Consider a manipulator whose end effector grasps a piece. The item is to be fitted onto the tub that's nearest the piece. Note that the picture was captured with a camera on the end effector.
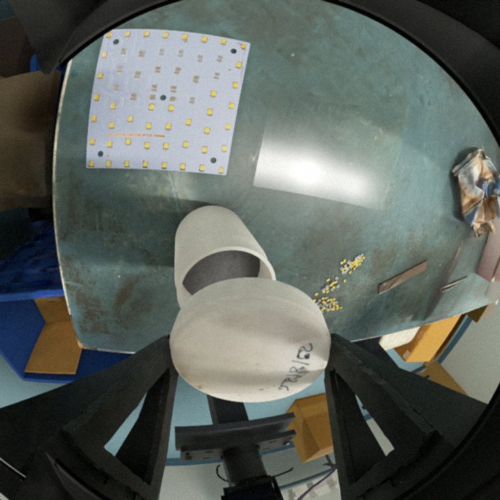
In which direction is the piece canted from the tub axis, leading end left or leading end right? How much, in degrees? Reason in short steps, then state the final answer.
Leading end at (250, 338)
10 mm back along its center line: (250, 356)
If it were straight, that would be at (257, 355)
The difference has a component of 6.8 px left
At about 2.57 px/mm, that's 6.8 / 2.57 = 2.6 mm
Its tail end leans asin(2.6 / 10) = 15° that way, so its leading end points right
So: Right, 15°

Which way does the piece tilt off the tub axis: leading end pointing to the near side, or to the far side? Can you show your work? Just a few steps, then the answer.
Leading end at (250, 338)
10 mm back along its center line: (250, 356)
If it were straight, that would be at (257, 355)
The difference has a component of 1.0 px to the near side
At about 1.46 px/mm, that's 1.0 / 1.46 = 0.7 mm
Its tail end leans asin(0.7 / 10) = 4° that way, so its leading end points to the far side
So: Far side

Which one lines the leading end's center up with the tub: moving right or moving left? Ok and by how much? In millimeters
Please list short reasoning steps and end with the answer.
Leading end at (250, 338), tub at (227, 292)
Gap along the axis ≈ 33.6 mm
Pushed straight on, it lands at (232, 291)
Its miss has a component of 5.0 px right
Scale that way ≈ 1.91 px/mm
Offset = 5.0 / 1.91 = 2.6 mm
So: Left, 2.6 mm

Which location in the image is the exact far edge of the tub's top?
(240, 325)

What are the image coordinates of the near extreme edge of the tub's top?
(212, 249)

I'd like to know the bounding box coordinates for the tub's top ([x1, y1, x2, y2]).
[176, 246, 275, 328]

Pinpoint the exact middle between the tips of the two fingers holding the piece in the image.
(250, 349)

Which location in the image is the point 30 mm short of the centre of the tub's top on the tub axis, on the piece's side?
(241, 333)

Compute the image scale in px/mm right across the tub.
1.9

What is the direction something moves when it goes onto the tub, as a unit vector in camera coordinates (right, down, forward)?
[-0.27, -0.44, 0.85]

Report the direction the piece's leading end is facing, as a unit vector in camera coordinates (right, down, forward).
[0.01, -0.46, 0.89]
